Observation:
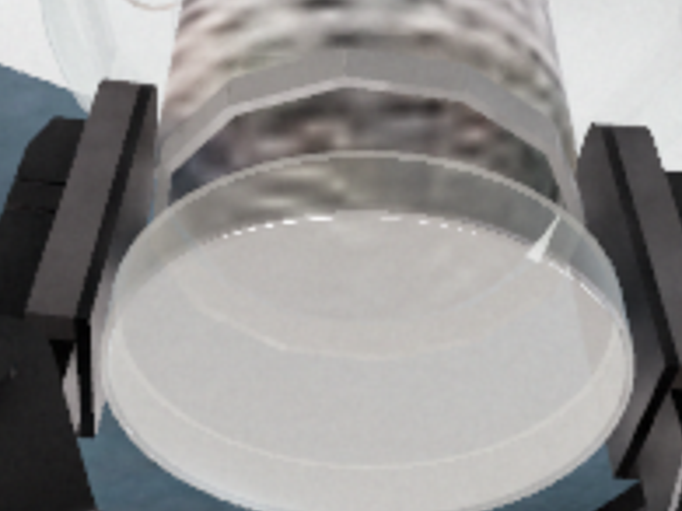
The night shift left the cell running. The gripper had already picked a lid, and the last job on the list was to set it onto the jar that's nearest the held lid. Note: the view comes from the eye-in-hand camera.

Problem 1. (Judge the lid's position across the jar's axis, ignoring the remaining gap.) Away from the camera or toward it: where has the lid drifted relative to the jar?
Away from it
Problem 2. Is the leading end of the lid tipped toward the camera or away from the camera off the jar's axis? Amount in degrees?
Away, 1 degree
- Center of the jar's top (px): x=365, y=235
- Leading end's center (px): x=365, y=330
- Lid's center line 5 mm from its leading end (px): x=365, y=368
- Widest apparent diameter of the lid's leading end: 512 px
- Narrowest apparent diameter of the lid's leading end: 317 px
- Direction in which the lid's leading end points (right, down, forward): [0.02, -0.59, 0.81]
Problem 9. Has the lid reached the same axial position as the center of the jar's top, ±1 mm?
No
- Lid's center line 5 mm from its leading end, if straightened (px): x=365, y=369
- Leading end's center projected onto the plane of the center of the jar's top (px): x=365, y=258
